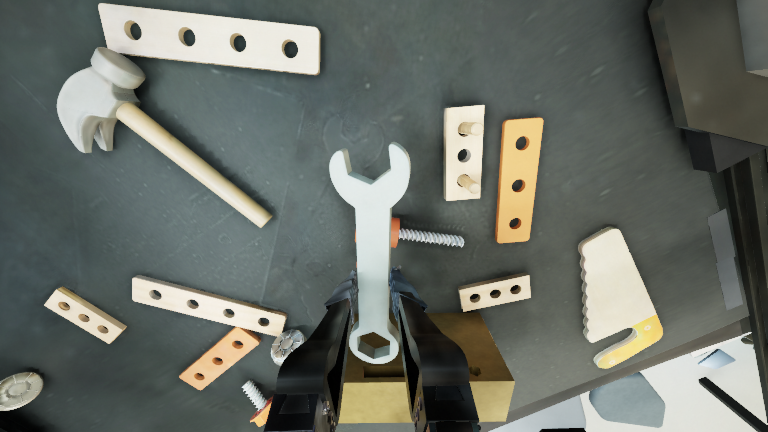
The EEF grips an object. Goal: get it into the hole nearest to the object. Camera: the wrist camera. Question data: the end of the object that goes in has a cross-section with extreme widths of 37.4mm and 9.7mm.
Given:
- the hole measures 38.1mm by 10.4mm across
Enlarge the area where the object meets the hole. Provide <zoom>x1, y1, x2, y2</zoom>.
<zoom>240, 160, 490, 410</zoom>
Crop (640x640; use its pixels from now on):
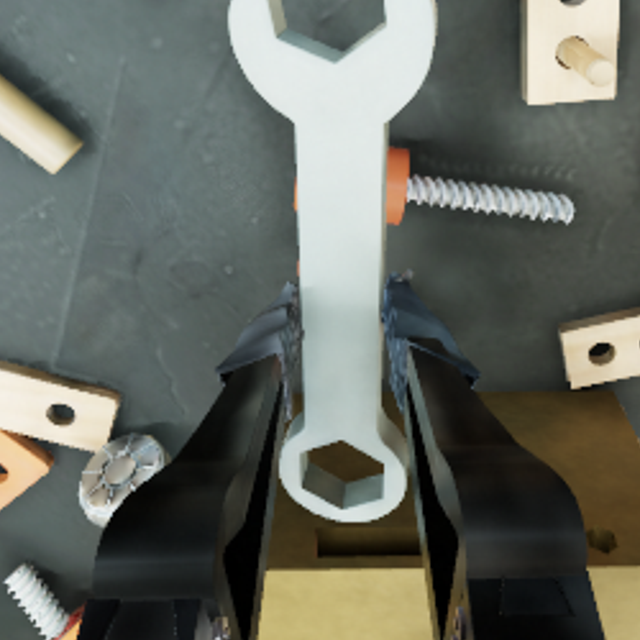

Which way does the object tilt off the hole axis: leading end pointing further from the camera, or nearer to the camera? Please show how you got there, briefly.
If it were straight, the object would be seen about 41° from end-on
It's seen about 38° from end-on
Its tail end leans 41 - 38 = 3° nearer to the camera, so its leading end points further from the camera
Final answer: Further

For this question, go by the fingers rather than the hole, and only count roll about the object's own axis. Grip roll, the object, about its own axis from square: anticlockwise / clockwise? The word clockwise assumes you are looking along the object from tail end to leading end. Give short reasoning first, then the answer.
Across its leading end, its midline runs from (321, 504) to (368, 510)
Square in the fingers, that would run from (320, 507) to (368, 506)
So it's rolled about 9° clockwise
Final answer: Clockwise

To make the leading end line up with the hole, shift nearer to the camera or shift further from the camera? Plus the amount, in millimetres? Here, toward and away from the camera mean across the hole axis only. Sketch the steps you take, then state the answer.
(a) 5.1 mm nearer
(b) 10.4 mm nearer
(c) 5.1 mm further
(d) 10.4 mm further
Leading end at (344, 507), hole at (373, 541)
Gap along the axis ≈ 20.7 mm
Pushed straight in, it lands at (345, 556)
Its miss has a component of 14.6 px nearer to the camera
Scale that way ≈ 2.88 px/mm
Offset = 14.6 / 2.88 = 5.1 mm
Final answer: c

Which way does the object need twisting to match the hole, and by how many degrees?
Counterclockwise, 9°

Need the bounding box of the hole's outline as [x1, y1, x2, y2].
[313, 526, 434, 557]

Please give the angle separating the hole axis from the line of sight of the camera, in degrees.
39°

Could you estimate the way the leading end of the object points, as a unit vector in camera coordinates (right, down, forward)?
[-0.01, 0.92, 0.39]

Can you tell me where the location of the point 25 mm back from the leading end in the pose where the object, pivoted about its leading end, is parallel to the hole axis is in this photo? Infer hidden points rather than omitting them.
(343, 442)
